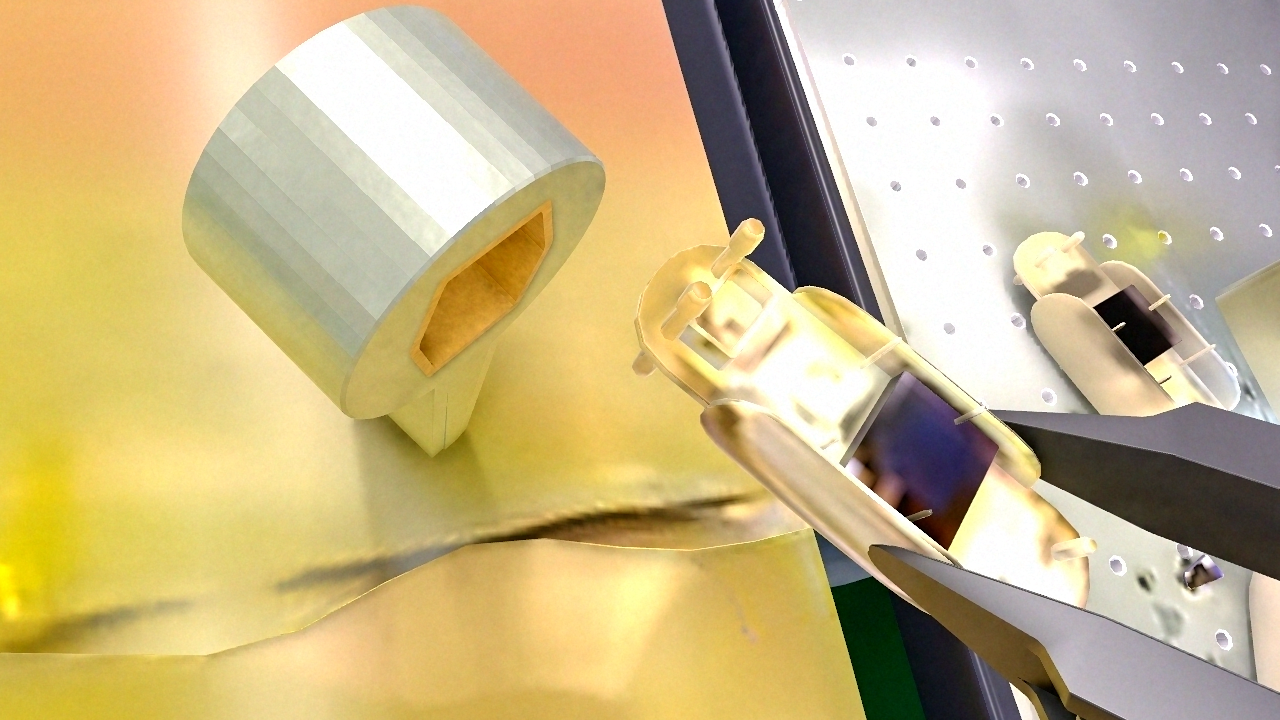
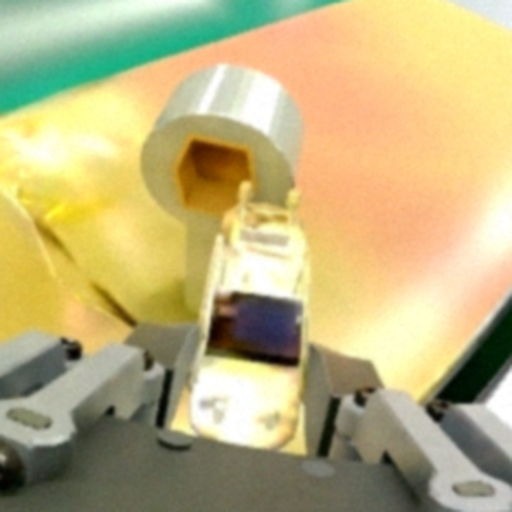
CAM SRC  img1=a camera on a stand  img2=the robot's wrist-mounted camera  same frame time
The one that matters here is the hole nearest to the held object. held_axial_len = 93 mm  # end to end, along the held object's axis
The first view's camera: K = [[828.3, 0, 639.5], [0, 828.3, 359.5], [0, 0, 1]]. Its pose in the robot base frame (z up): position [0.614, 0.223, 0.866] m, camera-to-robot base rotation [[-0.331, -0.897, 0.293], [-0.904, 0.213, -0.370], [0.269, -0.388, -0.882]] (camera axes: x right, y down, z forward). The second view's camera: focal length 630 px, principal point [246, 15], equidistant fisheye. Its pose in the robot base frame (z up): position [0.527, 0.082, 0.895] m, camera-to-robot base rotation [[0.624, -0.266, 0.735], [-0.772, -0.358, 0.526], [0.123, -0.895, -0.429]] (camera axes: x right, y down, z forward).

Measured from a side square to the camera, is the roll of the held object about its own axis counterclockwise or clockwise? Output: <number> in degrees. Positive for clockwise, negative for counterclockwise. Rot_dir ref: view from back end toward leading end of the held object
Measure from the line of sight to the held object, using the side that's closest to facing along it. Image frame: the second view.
4

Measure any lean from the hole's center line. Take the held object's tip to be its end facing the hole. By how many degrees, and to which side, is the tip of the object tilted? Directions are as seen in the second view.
6° to the left

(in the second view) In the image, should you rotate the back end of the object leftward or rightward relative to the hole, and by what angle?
Leftward, 6°

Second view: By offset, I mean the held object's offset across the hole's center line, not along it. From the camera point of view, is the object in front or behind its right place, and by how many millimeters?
In front, 11 mm

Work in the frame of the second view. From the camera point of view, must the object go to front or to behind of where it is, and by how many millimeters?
To behind, 11 mm

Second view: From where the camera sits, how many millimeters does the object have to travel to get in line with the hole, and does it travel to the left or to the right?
21 mm, to the left

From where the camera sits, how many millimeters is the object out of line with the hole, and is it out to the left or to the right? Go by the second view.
21 mm, to the right

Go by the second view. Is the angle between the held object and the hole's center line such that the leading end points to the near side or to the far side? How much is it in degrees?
0°

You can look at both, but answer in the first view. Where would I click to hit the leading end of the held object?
[655, 271]

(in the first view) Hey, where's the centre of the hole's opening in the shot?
[484, 295]

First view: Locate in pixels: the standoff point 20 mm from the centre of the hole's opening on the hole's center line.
[567, 375]

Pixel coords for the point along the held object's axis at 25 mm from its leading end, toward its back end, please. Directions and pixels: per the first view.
[767, 362]

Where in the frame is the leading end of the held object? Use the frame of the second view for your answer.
[266, 205]

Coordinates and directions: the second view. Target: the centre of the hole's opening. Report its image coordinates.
[214, 179]

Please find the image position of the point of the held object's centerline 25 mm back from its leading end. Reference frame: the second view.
[260, 258]

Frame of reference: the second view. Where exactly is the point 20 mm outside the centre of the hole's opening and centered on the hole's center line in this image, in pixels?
[202, 213]

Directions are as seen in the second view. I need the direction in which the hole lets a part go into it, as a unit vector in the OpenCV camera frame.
[0.19, -0.40, 0.90]

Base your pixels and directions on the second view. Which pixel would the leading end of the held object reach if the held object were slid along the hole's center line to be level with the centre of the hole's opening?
[274, 174]

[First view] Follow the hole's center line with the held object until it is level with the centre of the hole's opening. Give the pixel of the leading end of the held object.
[580, 200]

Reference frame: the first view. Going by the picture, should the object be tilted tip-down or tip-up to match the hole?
tip-up
